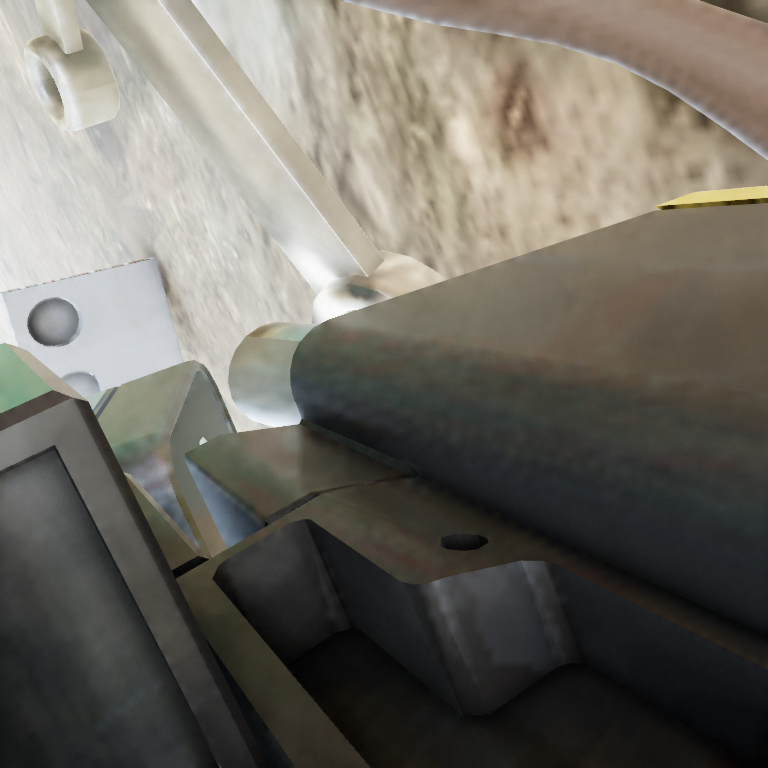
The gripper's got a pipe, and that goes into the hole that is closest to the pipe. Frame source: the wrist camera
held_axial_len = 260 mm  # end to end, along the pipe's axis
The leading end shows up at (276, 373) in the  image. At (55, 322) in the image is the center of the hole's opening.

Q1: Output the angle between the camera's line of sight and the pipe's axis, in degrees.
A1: 30°
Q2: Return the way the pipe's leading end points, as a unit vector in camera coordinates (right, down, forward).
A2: [-0.60, -0.09, 0.80]
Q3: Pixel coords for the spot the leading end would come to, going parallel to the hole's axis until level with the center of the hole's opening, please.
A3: (56, 322)
